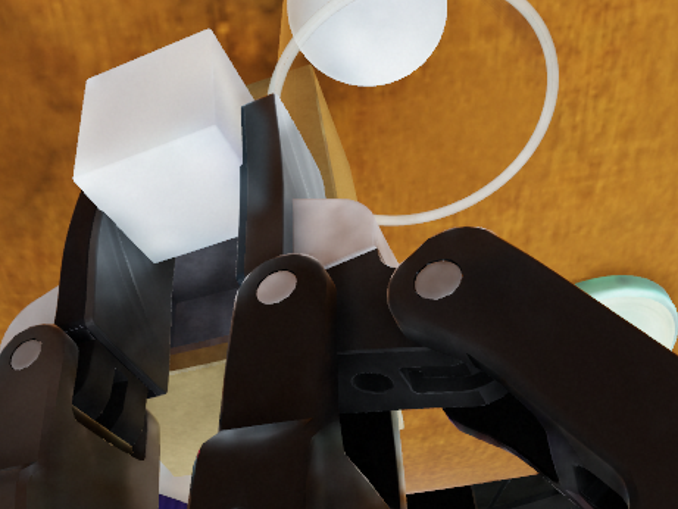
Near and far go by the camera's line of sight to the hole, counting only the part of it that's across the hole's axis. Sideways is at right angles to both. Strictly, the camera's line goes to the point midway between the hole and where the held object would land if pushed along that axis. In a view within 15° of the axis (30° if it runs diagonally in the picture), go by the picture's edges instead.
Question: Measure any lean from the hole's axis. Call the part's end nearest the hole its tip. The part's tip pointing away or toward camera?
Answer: away
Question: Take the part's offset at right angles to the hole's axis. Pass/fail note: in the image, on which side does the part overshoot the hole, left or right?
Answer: Right
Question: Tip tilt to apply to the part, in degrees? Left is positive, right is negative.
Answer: +7°
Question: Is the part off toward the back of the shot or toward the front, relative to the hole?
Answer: Toward the front
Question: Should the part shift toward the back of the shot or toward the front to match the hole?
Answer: Toward the back
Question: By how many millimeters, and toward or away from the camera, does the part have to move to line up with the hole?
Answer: 4.1 mm away from the camera.
